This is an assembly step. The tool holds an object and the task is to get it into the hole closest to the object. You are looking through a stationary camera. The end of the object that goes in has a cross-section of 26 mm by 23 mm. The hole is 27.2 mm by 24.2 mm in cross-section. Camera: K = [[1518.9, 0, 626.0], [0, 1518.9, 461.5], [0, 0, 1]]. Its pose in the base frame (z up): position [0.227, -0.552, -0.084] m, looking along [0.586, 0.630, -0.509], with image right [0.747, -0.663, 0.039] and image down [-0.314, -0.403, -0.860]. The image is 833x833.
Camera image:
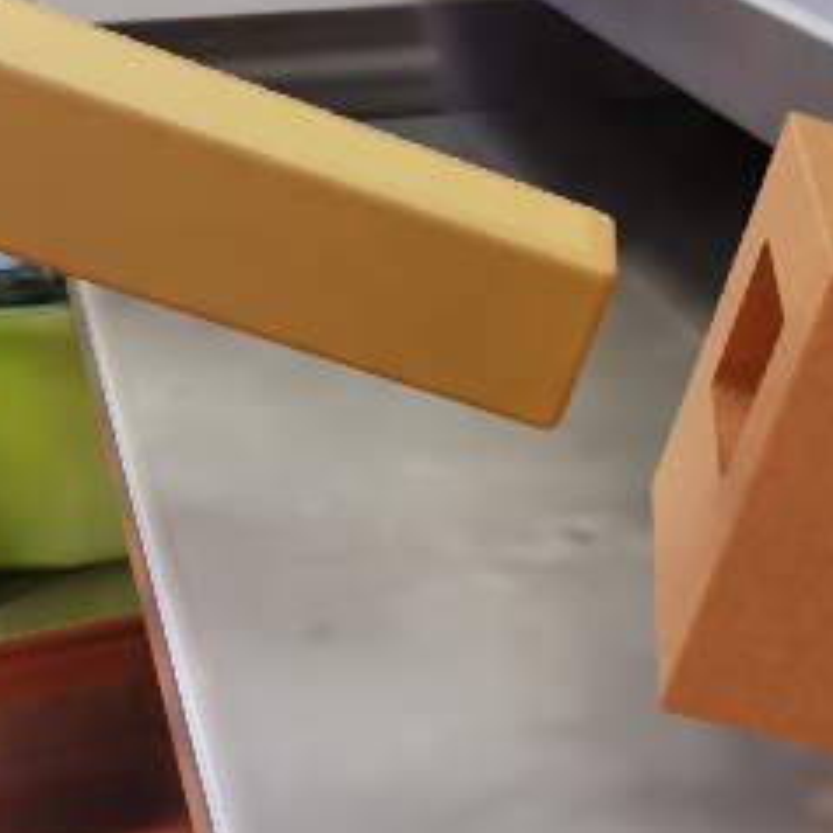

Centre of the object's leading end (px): x=589, y=323
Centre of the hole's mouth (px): x=744, y=356
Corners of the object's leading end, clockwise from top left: x=618, y=216, x=625, y=277, x=559, y=438, x=559, y=362
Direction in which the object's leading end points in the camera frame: [0.93, 0.31, 0.19]
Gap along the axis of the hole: 20.8 mm
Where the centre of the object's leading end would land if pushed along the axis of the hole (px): x=740, y=364

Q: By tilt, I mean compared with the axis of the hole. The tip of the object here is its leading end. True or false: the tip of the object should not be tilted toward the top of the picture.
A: False

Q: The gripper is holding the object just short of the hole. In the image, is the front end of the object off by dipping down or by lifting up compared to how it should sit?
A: down

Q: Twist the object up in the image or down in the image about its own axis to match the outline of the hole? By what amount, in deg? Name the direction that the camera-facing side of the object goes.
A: Down, 5 deg

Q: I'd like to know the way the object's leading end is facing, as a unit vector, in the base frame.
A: [0.71, -0.62, -0.33]

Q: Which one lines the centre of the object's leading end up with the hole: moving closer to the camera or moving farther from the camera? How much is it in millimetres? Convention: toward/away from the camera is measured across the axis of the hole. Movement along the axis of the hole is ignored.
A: Can't tell exactly from this view: somewhere between 4.0 mm closer and 6.0 mm farther. I'd look again from closer, or from another side.

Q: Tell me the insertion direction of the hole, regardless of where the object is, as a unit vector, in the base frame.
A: [0.73, -0.64, -0.25]

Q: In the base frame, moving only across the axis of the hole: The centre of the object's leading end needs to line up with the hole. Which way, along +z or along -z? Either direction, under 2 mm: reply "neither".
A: neither
